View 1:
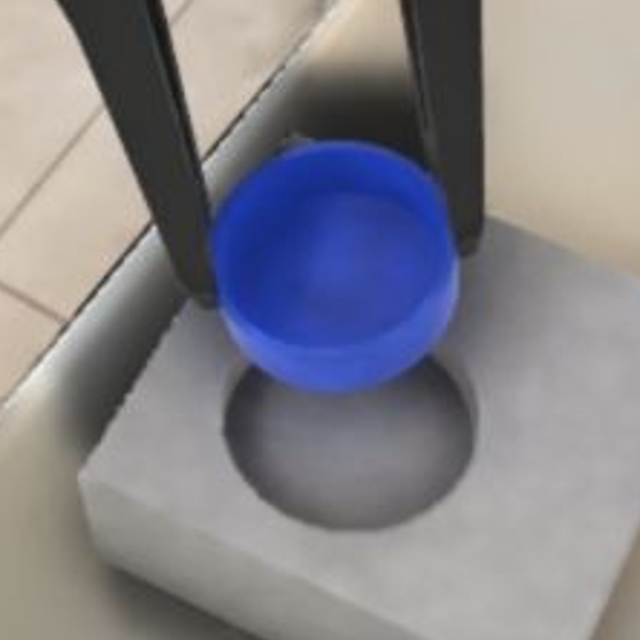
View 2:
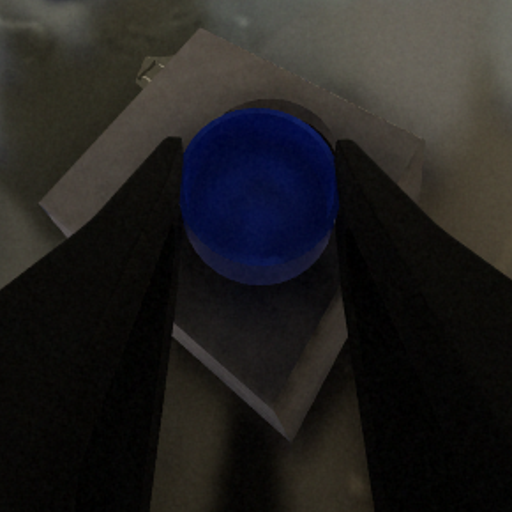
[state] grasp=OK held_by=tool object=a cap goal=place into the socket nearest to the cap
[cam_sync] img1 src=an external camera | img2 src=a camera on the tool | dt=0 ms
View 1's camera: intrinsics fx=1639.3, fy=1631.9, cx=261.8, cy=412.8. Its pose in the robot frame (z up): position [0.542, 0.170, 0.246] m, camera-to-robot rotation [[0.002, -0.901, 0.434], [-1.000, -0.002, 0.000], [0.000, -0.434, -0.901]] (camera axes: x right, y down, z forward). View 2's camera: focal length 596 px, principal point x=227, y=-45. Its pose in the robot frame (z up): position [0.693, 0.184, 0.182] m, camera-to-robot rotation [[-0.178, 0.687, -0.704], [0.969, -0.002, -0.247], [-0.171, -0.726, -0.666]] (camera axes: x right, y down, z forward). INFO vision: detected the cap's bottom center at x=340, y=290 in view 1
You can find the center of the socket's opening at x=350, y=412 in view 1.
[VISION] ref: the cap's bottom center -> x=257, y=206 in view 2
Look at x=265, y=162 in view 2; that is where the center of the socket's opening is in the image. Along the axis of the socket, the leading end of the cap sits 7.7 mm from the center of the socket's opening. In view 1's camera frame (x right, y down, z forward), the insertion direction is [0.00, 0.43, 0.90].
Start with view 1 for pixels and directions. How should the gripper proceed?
Tilt the cap's top 9 degrees right, pivoting on its bottom. Move the cap 0.27 cm right and 1.29 cm toward the camera. Then guide it straight in.
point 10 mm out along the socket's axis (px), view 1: x=354, y=375
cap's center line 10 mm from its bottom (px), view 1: x=331, y=250
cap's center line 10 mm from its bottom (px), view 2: x=258, y=181
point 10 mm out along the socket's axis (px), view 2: x=259, y=137
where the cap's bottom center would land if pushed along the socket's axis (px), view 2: x=262, y=223
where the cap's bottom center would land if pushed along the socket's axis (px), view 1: x=337, y=320

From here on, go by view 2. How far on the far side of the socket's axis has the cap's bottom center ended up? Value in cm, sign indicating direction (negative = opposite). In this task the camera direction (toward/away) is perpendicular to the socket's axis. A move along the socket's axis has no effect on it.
-1.26

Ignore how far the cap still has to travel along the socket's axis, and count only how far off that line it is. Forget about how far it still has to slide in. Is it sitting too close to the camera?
Yes
